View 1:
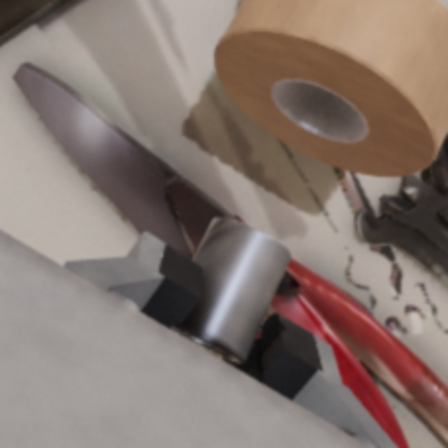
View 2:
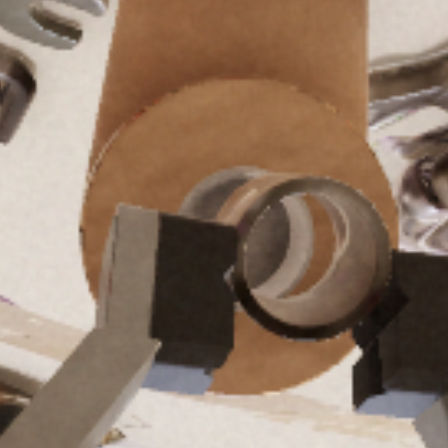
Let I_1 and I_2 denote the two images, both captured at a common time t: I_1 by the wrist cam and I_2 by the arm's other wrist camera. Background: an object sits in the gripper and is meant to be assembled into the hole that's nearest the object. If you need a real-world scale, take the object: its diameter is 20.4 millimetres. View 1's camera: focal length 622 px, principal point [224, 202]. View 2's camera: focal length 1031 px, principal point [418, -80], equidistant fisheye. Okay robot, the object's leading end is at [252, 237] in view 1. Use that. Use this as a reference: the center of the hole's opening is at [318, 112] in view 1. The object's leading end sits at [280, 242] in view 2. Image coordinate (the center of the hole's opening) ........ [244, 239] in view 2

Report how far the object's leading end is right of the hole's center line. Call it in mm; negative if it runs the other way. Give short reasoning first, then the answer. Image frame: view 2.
Leading end at [280, 242], hole at [244, 239]
Gap along the axis ≈ 34.5 mm
Pushed straight in, it lands at [241, 228]
Its miss has a component of 2.7 px left
Scale that way ≈ 5.55 px/mm
Offset = 2.7 / 5.55 = 0.5 mm
Answer: -0.5
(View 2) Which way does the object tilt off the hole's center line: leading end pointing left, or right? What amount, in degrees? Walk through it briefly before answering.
Leading end at [280, 242]
20 mm back along its center line: [303, 255]
If it were straight, that would be at [311, 253]
The difference has a component of 8.6 px left
At about 7.71 px/mm, that's 8.6 / 7.71 = 1.1 mm
Its back end leans asin(1.1 / 20) = 3° that way, so its leading end points right
Answer: right, 3°
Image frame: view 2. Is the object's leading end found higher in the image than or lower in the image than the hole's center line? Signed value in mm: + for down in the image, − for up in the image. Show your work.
Leading end at [280, 242], hole at [244, 239]
Gap along the axis ≈ 34.5 mm
Pushed straight in, it lands at [241, 228]
Its miss has a component of 11.1 px up in the image
Scale that way ≈ 5.6 px/mm
Offset = 11.1 / 5.6 = 2.0 mm
Answer: -2.0
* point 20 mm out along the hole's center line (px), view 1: [280, 181]
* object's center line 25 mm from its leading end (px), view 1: [205, 337]
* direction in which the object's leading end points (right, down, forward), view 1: [0.43, -0.87, 0.25]
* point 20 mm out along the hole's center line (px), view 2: [265, 248]
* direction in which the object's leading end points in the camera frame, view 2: [-0.27, 0.22, 0.94]
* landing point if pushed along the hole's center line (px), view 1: [317, 115]
